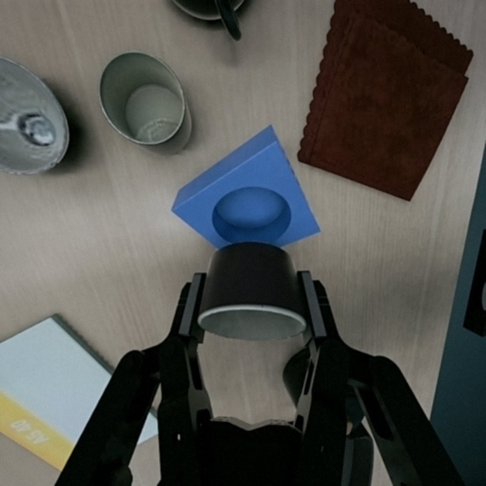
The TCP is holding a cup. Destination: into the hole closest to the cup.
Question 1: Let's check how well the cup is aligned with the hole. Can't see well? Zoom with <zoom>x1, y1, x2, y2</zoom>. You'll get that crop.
<zoom>150, 140, 410, 400</zoom>
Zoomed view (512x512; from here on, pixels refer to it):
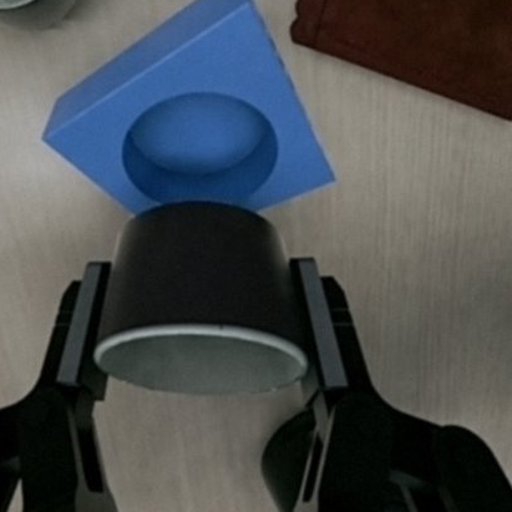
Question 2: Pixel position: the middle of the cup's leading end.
(199, 248)
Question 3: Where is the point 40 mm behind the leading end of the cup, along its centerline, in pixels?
(197, 369)
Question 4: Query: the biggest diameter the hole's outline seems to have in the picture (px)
157 px
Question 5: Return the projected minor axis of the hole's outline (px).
118 px
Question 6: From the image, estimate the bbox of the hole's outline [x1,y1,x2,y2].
[122, 92, 278, 210]
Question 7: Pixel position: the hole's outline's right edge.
(278, 156)
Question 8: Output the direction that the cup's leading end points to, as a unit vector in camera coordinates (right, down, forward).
[0.05, -0.76, 0.65]
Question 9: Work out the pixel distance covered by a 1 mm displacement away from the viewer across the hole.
1.9
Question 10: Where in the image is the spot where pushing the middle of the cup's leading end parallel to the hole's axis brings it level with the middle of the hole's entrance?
(196, 177)
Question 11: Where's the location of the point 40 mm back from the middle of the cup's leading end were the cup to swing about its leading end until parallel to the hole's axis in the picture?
(205, 368)
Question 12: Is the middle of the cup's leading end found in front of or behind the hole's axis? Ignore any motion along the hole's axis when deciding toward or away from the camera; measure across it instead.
Behind
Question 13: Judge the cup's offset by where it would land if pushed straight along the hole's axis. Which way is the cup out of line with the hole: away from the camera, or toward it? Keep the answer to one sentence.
It is out of line away from the camera.
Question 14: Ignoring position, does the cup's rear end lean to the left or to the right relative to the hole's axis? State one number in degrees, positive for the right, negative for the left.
-3
